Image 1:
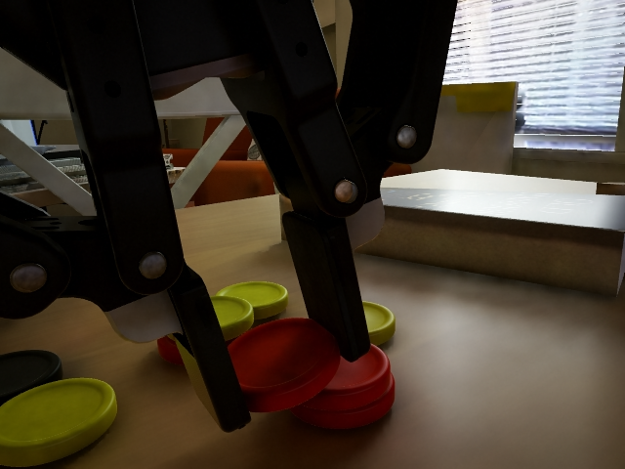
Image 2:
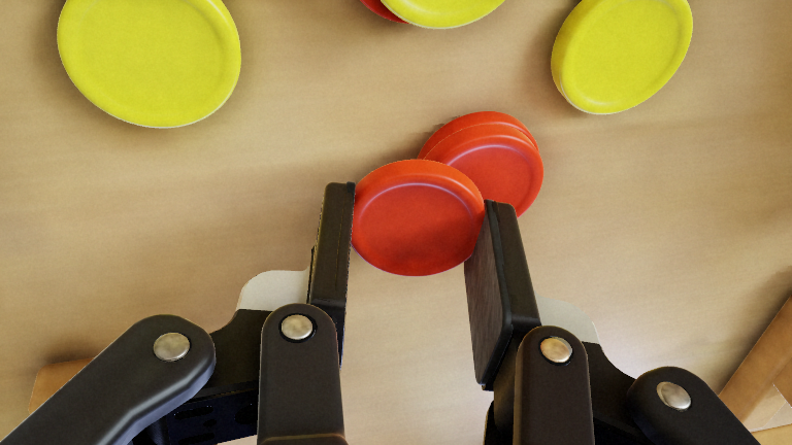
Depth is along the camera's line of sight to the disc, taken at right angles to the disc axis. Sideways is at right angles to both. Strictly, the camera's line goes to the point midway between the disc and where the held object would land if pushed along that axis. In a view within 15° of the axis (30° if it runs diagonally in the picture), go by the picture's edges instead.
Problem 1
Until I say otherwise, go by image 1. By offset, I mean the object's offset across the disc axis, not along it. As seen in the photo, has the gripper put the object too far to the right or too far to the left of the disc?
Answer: It has put it too far to the left.
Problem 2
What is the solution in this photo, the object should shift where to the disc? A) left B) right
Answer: B
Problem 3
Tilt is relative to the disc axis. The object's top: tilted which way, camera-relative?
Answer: Toward the camera.
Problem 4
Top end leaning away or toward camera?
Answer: toward
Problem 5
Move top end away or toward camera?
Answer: away
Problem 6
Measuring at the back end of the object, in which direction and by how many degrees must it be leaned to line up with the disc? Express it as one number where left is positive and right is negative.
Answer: -11°
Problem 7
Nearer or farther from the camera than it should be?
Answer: nearer
